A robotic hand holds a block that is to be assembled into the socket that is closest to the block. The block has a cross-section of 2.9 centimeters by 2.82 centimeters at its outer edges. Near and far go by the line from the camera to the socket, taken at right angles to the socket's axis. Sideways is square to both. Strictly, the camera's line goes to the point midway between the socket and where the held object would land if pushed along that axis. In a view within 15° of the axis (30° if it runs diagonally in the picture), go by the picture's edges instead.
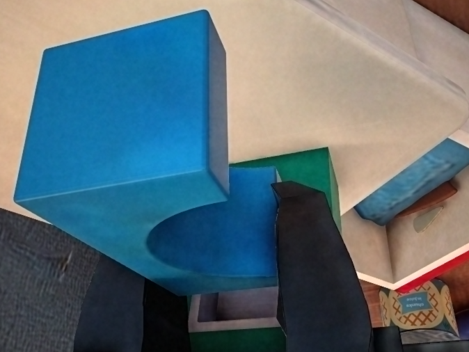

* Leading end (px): [231, 237]
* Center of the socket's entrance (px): [248, 273]
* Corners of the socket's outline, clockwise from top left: [208, 238], [296, 227], [297, 315], [197, 322]
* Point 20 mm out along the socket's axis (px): [225, 237]
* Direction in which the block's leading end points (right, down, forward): [0.27, 0.41, 0.87]
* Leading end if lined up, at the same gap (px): [223, 232]
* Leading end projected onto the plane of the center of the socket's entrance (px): [256, 278]

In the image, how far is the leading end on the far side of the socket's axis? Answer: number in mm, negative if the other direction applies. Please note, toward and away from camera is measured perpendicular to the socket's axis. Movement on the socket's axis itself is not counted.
-2.9

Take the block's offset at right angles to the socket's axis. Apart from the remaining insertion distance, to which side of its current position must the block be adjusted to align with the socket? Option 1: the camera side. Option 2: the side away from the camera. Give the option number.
2

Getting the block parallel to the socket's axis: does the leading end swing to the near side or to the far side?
Near side

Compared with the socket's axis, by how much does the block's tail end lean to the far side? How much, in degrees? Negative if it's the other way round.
-13

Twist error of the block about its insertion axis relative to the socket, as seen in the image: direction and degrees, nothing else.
counterclockwise 2°

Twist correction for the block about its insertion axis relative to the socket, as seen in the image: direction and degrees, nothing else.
clockwise 2°

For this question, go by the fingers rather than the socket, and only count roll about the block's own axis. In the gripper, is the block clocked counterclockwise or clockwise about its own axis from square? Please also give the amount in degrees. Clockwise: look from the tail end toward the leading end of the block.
0°
